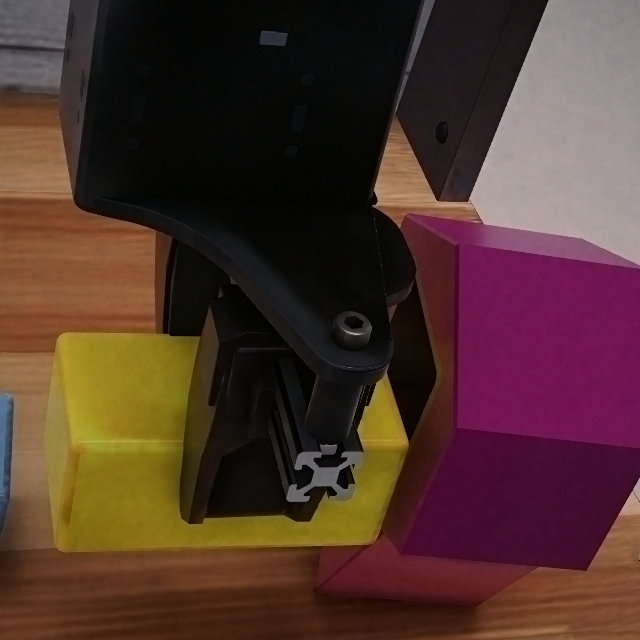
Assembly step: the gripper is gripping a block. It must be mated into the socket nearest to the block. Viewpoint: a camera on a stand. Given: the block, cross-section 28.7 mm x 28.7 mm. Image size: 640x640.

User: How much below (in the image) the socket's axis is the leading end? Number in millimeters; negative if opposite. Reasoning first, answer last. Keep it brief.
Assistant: Leading end at x=377, y=440, socket at x=400, y=377
Gap along the axis ≈ 3.7 mm
Pushed straight in, it lands at x=395, y=442
Its miss has a component of 64.9 px down in the image
Scale that way ≈ 5.28 px/mm
Offset = 64.9 / 5.28 = 12.3 mm
Answer: 12.3
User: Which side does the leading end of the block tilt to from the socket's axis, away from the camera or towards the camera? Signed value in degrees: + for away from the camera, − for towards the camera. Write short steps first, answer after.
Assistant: If it were straight, the block would be seen about 73° from end-on
It's seen about 72° from end-on
Its tail end leans 73 - 72 = 1° towards the camera, so its leading end points away from the camera
Answer: 1
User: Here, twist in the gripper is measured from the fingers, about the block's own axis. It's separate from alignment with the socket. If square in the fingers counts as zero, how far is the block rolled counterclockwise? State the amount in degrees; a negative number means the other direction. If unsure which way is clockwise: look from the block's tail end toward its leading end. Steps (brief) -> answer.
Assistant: Across its leading end, its midline runs from x=361, y=386 to x=394, y=497
Square in the fingers, that would run from x=360, y=387 to x=395, y=496
So it's rolled about 2° clockwise
Answer: -2
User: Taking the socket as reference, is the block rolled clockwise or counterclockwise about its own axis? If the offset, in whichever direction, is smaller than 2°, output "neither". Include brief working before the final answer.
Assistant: Across its leading end, its midline runs from x=361, y=386 to x=394, y=497
Matched to the socket, that would run from x=361, y=386 to x=394, y=497
So it's rolled about 0°
Answer: neither
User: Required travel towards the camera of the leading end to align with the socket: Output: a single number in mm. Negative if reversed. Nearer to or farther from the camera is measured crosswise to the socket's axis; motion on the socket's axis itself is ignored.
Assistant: -1.4
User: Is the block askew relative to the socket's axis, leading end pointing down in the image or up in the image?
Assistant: Up
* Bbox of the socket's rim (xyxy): [368, 265, 437, 490]
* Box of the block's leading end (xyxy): [345, 332, 413, 547]
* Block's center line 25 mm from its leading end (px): x=248, y=440
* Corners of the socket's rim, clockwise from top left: x=412, y=265, x=437, y=376, x=389, y=490, x=368, y=377
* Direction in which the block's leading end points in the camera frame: [0.96, 0.01, 0.28]
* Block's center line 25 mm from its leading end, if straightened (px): x=248, y=426
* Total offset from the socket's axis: 12.4 mm
